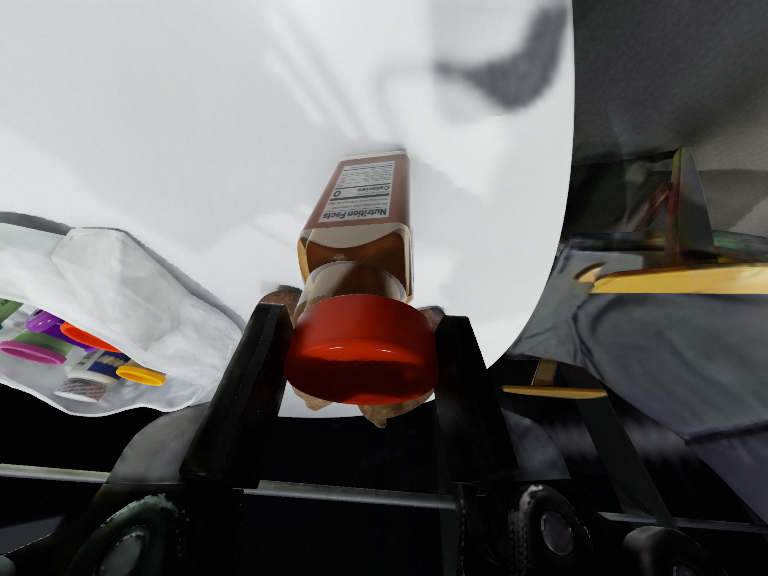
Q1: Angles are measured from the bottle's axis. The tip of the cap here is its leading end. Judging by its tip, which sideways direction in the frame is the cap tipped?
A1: Left
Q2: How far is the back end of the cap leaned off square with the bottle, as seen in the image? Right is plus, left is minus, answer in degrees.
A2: 3°
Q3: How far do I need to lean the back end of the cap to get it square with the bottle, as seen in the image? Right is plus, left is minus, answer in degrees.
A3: -3°
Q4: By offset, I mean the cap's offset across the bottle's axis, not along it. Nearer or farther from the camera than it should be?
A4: nearer
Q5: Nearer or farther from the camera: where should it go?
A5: farther
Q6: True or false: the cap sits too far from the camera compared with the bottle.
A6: False
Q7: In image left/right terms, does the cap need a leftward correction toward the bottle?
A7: Yes
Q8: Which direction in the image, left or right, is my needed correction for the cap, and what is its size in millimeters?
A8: Left, 5.7 mm
